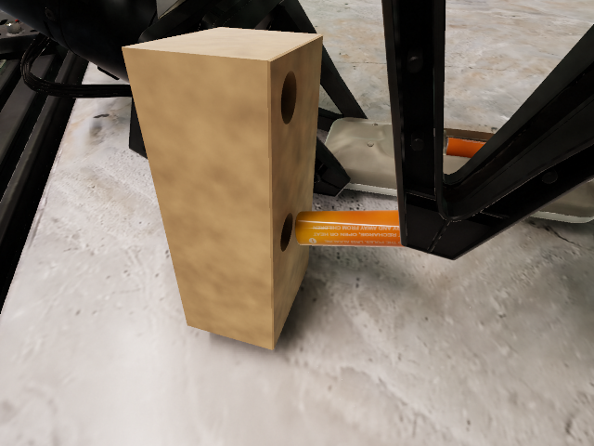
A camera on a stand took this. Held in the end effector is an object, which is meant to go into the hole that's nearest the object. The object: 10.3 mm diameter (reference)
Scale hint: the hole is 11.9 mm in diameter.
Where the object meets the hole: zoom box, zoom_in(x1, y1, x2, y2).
zoom_in(250, 140, 430, 320)
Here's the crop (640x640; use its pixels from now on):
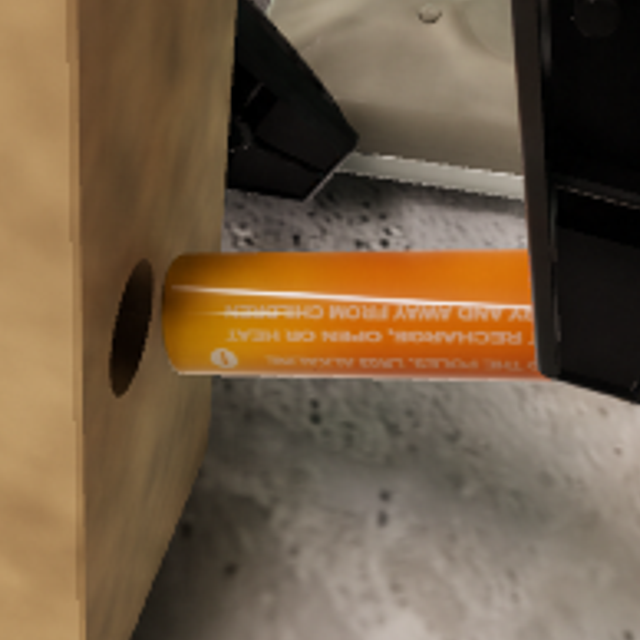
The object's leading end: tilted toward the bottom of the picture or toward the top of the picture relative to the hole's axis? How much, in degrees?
down, 10 degrees
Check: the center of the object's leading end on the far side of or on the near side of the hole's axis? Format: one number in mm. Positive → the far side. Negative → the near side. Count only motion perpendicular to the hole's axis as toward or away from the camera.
2
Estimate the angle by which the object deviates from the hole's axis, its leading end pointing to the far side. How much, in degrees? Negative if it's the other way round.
8
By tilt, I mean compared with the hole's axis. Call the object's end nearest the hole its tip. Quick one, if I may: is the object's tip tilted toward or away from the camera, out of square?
Away
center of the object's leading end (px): (175, 313)
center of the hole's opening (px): (132, 327)
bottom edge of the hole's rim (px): (118, 397)
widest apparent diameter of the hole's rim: 141 px
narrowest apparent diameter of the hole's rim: 34 px
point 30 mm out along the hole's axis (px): (491, 401)
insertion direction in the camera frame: [-0.96, -0.19, 0.22]
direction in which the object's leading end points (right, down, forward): [-0.94, 0.00, 0.34]
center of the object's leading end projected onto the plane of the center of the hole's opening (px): (142, 307)
